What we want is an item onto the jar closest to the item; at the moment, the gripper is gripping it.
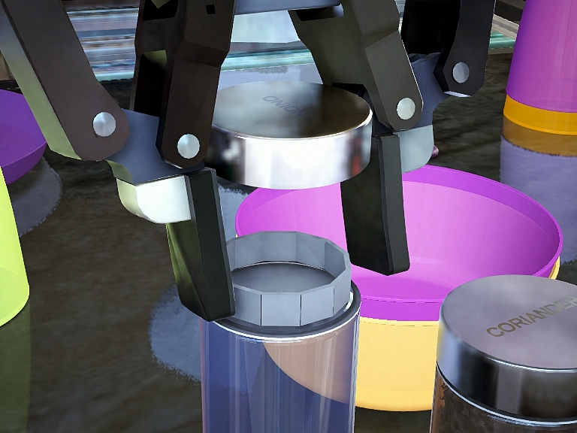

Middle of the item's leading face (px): [284, 154]
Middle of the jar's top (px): [280, 260]
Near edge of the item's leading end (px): [283, 189]
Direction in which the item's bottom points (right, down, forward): [-0.02, 0.90, 0.44]

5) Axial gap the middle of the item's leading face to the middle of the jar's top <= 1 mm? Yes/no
No
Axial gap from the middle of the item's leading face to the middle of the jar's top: 28.5 mm
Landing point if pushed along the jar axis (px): [282, 254]

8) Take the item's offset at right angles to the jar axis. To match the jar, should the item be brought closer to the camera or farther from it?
Closer

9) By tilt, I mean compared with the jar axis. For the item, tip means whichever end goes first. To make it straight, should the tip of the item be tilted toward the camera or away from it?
The tip should be tilted 2° toward the camera.

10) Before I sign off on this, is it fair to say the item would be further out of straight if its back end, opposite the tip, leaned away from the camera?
No
